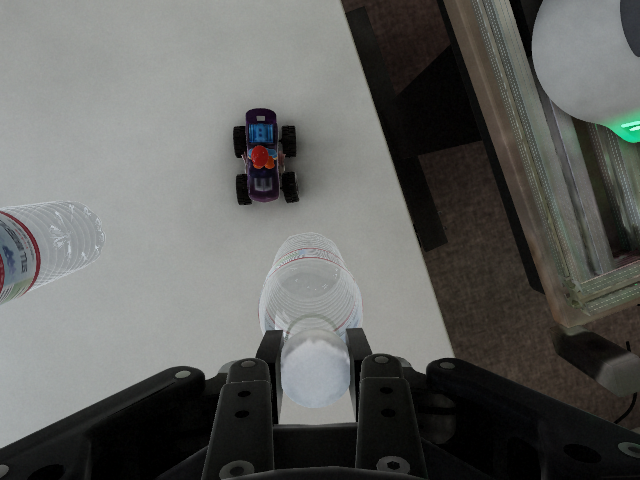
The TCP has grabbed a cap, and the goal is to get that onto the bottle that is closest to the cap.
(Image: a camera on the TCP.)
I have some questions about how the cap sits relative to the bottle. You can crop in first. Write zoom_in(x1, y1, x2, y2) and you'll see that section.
zoom_in(240, 290, 380, 430)
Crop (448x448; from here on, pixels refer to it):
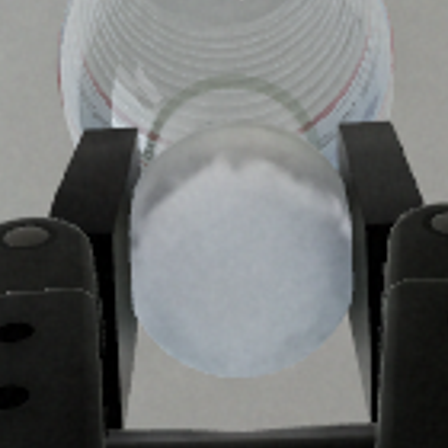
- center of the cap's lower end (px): (239, 230)
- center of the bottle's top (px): (233, 190)
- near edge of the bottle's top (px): (229, 116)
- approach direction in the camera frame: [-0.04, -0.15, 0.99]
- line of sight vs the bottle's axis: 24 degrees
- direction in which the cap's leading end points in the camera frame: [-0.03, -0.09, 1.00]
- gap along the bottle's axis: 26.5 mm
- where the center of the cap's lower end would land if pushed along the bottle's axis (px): (234, 146)
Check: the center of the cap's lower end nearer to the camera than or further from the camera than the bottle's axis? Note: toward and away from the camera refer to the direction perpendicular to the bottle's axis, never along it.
nearer
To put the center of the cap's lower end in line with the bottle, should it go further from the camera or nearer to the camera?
further
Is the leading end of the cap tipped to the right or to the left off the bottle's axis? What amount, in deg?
right, 1 degree
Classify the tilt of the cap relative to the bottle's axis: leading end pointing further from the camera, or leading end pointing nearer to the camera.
further
